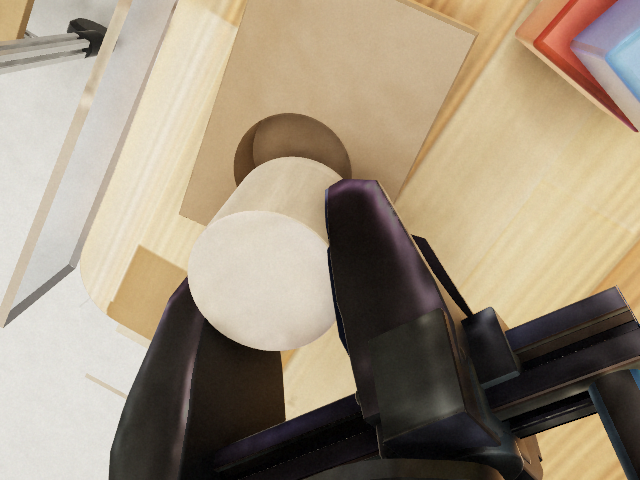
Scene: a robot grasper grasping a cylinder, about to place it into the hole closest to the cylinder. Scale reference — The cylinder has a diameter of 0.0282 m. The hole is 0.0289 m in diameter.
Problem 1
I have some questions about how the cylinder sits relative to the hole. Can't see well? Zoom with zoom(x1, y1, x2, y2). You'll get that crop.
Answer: zoom(200, 70, 470, 340)
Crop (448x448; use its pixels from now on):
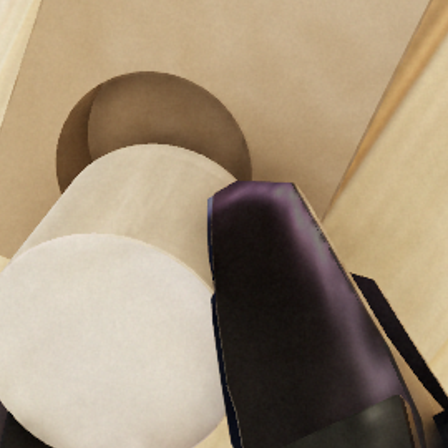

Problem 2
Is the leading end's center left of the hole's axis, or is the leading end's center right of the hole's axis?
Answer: Right

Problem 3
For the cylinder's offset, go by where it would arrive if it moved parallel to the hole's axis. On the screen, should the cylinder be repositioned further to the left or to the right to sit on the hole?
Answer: It should be repositioned further to the left.

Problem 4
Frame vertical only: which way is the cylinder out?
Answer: Toward the bottom

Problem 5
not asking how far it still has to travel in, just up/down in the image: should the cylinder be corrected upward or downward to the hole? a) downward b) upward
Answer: b

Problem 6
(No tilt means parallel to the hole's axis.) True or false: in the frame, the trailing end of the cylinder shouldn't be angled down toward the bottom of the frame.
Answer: True

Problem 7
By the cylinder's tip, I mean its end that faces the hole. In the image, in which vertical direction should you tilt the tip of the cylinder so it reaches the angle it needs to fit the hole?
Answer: Down

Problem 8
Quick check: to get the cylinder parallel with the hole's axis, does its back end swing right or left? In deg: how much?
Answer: 0 degrees
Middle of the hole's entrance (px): (152, 171)
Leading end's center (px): (160, 245)
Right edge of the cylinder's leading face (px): (266, 251)
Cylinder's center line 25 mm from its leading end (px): (117, 335)
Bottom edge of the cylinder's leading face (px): (162, 339)
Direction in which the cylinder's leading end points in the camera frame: [0.15, -0.43, 0.89]
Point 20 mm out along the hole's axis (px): (120, 216)
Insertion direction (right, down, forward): [0.16, -0.38, 0.91]
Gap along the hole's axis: 15 mm
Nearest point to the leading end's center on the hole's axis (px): (128, 204)
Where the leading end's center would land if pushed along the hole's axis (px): (180, 209)
